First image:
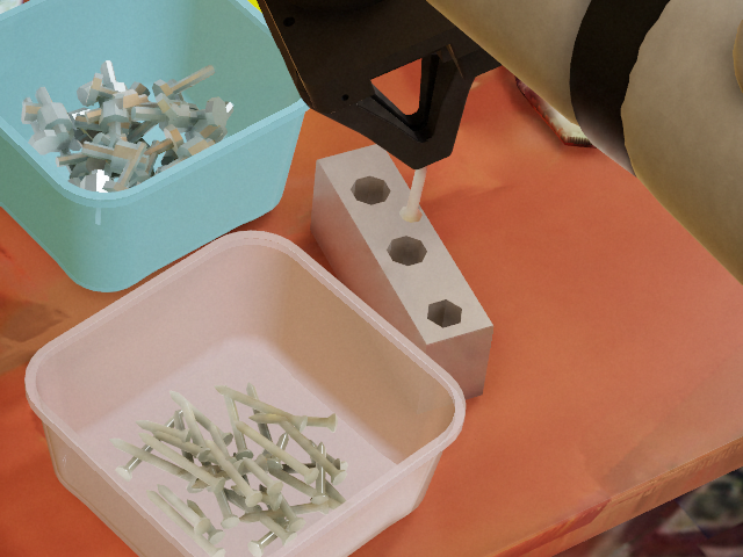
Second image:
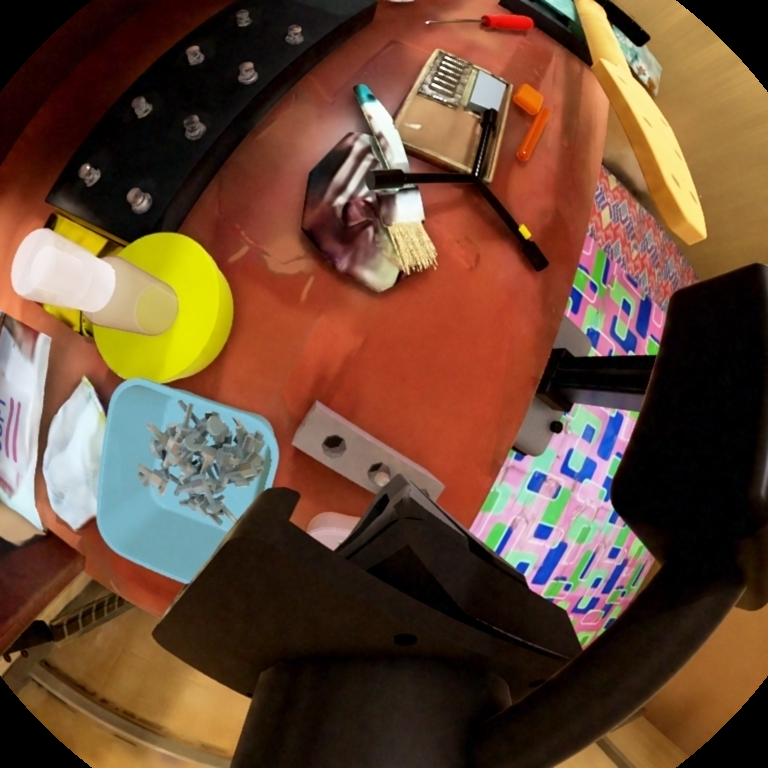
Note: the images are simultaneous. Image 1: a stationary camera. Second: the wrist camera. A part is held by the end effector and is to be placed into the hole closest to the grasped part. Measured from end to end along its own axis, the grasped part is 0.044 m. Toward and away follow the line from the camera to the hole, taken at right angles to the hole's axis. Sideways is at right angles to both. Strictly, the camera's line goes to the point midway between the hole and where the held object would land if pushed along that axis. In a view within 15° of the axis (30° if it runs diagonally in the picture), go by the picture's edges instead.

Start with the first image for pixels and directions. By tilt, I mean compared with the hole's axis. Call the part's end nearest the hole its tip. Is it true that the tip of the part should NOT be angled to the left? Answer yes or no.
yes
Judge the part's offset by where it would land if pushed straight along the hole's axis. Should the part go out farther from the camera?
No
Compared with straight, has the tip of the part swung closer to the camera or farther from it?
closer
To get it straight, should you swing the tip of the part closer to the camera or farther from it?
farther
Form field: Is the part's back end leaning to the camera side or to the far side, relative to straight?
The back end leans 6° to the far side.
